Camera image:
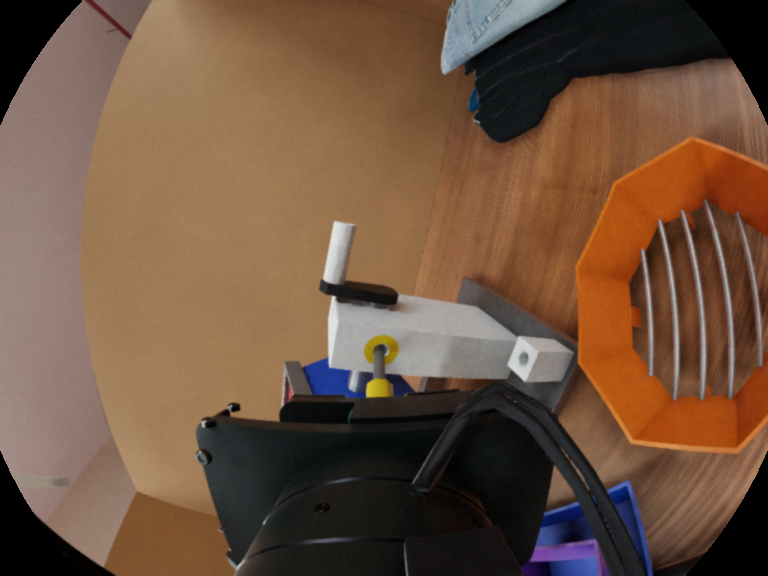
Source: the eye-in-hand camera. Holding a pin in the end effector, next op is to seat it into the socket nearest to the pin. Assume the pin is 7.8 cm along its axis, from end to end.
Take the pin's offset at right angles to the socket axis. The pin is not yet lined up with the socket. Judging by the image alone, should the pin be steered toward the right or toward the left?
Toward the right
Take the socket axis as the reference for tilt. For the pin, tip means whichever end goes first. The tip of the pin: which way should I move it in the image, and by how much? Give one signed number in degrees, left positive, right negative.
12°
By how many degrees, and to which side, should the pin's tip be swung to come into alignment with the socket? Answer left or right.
12 degrees, left
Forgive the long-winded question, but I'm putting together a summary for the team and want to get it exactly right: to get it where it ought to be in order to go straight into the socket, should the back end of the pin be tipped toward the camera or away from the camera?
Toward
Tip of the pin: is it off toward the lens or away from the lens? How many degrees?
Toward the lens, 6°
